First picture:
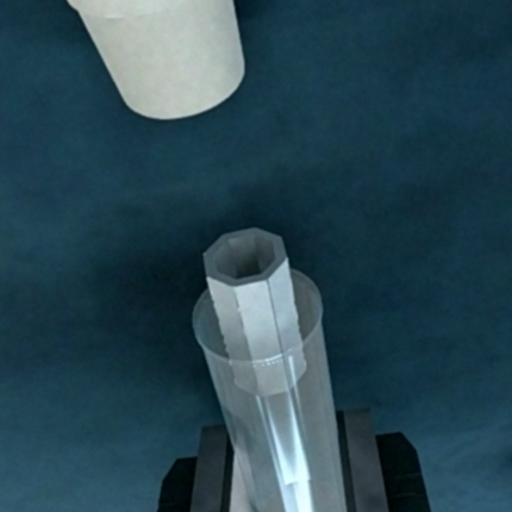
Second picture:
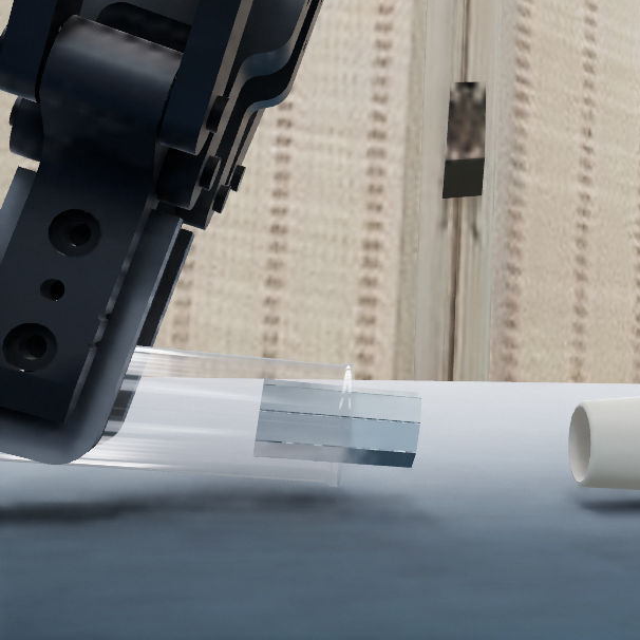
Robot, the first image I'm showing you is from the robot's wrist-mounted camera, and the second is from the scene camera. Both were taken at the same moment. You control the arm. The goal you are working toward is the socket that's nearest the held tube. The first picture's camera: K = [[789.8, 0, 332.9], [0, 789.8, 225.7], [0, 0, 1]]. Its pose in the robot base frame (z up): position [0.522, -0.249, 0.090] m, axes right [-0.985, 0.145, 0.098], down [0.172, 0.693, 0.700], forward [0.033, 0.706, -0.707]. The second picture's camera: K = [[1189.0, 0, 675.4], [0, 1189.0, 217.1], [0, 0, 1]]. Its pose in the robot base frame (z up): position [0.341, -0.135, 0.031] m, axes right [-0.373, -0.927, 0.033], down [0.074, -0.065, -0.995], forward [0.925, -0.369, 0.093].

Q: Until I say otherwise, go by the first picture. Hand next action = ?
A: Tilt the held tube's tail end 4 deg right and 4 deg away from the camera, pivoting on its leading end. Shift the held tube 3 mm away from the camera. Then push it straight in.
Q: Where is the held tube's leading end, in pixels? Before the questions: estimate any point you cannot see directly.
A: (244, 256)
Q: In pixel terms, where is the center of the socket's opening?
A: (185, 82)
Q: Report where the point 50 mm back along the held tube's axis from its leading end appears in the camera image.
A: (289, 455)
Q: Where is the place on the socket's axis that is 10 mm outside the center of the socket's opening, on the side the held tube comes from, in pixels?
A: (207, 146)
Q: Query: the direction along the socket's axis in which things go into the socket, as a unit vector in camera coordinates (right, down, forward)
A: [-0.14, -0.69, -0.71]
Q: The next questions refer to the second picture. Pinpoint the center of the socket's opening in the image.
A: (579, 443)
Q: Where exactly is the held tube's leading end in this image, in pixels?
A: (415, 429)
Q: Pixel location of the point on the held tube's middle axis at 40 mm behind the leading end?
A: (151, 408)
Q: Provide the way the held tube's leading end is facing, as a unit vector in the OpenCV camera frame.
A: [0.94, 0.14, 0.30]
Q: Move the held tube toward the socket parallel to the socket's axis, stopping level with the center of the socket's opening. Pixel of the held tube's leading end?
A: (581, 428)
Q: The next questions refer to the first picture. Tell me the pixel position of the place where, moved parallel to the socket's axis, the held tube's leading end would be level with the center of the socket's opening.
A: (190, 94)
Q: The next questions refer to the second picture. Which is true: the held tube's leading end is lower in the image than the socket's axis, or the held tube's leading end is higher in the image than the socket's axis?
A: Higher
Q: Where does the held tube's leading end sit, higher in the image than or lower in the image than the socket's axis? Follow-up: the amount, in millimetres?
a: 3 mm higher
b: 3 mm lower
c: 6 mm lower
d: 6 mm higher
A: a
